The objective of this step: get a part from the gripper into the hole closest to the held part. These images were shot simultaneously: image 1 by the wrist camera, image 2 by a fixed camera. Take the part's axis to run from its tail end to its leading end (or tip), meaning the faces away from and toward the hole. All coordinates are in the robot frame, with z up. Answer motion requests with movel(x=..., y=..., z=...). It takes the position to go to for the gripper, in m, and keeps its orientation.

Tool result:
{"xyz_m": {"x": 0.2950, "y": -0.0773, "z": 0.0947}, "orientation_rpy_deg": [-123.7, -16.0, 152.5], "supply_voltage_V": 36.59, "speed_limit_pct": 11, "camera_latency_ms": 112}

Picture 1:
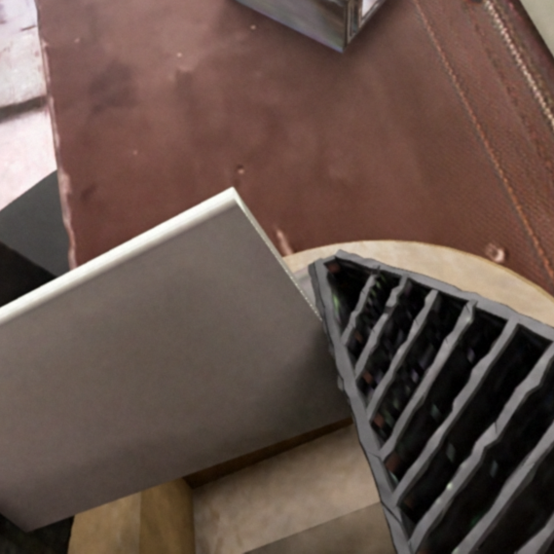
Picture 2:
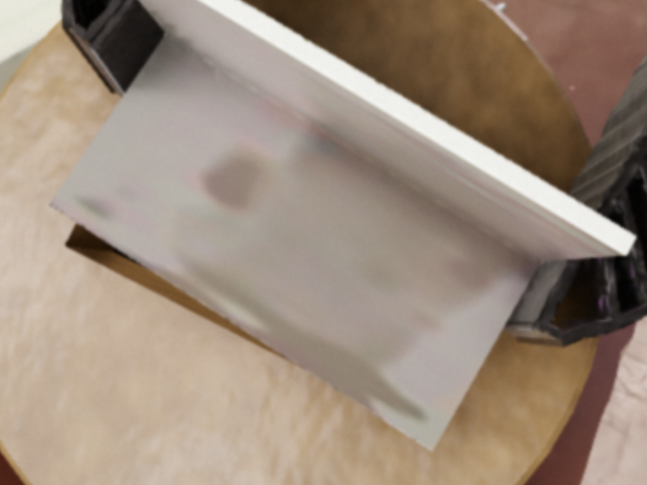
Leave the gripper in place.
movel(x=0.2950, y=-0.0773, z=0.0947)
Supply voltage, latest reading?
36.59 V
